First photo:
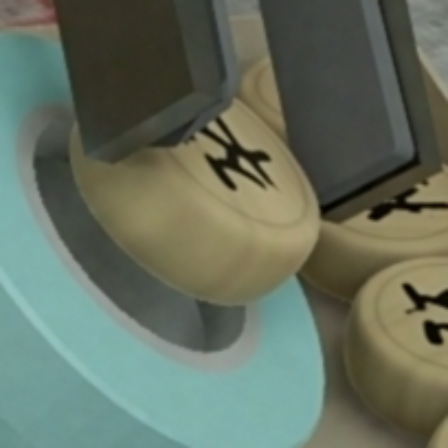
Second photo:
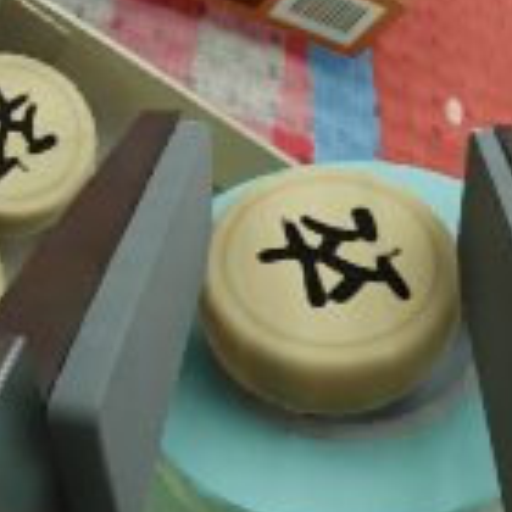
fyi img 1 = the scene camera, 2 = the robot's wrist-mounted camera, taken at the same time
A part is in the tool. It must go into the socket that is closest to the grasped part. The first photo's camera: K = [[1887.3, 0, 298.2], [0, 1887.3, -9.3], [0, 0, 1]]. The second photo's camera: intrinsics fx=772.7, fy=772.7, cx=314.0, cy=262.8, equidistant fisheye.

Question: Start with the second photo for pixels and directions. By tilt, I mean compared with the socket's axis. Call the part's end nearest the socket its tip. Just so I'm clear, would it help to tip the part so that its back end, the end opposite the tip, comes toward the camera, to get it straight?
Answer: No

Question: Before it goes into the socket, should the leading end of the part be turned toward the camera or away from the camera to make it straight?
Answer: toward

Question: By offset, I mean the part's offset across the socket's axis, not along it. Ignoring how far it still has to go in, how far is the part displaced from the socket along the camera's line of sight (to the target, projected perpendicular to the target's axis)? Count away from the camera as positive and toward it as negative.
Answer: -1.7 mm

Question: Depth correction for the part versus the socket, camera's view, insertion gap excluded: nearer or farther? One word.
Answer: farther

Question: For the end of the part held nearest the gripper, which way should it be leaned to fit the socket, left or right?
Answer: left

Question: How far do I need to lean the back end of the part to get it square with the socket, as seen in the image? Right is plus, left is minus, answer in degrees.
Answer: -4°

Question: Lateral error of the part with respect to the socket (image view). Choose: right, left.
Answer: Left

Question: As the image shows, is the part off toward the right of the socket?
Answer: No
